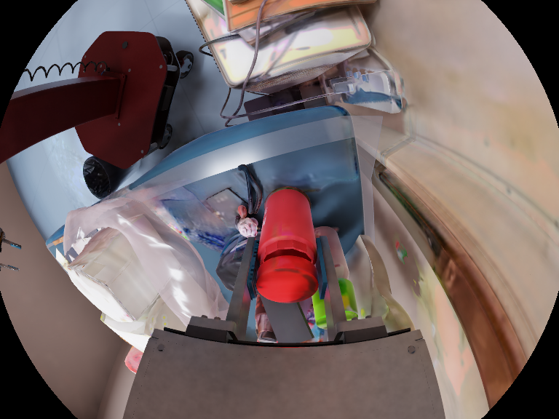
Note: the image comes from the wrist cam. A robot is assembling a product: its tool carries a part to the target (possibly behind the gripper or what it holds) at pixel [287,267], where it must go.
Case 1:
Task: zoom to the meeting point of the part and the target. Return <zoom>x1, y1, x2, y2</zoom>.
<zoom>210, 220, 320, 330</zoom>
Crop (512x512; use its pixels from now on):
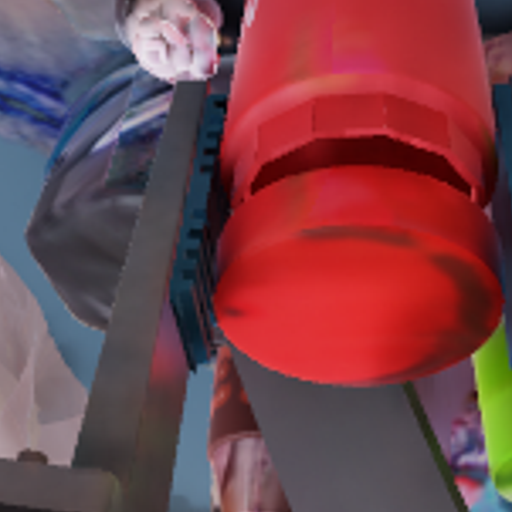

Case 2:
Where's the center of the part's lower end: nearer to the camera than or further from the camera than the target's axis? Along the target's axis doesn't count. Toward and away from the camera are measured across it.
further

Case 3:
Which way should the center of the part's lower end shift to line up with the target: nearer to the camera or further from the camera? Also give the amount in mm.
9.4 mm nearer

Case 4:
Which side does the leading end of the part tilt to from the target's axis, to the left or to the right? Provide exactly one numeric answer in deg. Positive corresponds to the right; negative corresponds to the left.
0

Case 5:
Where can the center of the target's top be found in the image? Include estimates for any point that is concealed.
[359, 219]

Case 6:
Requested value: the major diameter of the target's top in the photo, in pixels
254

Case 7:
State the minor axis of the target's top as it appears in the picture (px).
165

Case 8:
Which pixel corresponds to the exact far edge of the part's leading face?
[358, 335]

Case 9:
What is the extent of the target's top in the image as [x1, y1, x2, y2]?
[231, 128, 485, 293]

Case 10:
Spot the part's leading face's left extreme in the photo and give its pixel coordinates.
[218, 255]

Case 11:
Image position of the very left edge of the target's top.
[231, 216]

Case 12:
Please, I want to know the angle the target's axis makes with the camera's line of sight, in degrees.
49

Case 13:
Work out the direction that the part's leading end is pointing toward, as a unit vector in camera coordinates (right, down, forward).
[0.04, -0.54, 0.84]

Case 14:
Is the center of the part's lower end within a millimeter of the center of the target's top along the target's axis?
yes

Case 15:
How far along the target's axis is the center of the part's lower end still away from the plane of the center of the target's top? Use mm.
0.8 mm

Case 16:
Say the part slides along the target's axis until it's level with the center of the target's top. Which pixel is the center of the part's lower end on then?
[359, 255]

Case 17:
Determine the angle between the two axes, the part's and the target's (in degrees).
1
